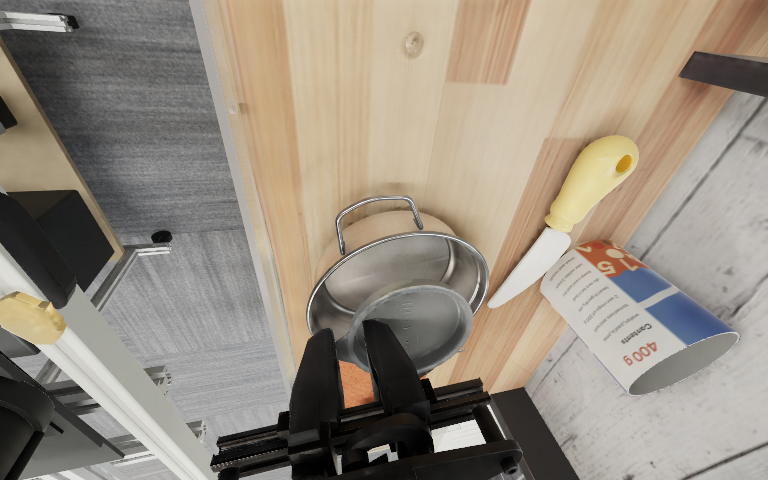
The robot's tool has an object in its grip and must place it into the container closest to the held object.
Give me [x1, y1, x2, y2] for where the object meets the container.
[280, 140, 570, 430]
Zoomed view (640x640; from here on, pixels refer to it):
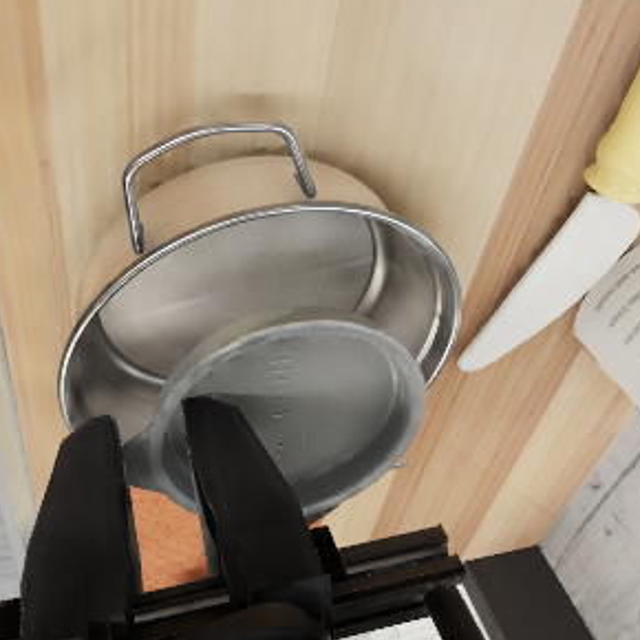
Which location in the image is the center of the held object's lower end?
(281, 406)
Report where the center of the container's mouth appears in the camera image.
(271, 372)
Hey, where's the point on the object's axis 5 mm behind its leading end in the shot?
(287, 423)
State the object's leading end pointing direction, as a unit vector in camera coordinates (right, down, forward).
[-0.20, -0.52, 0.83]
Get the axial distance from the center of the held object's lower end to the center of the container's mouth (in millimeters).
6 mm
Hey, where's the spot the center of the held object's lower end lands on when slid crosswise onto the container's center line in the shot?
(278, 393)
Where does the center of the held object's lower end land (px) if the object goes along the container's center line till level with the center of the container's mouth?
(274, 386)
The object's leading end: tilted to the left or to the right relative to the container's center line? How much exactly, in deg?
0 degrees
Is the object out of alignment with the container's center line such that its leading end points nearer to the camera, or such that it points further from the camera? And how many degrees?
further, 6 degrees
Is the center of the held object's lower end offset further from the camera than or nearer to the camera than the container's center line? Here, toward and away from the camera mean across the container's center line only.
further
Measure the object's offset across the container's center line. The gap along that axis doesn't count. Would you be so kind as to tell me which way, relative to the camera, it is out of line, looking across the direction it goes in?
Away from the camera
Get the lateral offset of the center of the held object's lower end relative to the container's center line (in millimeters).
6 mm
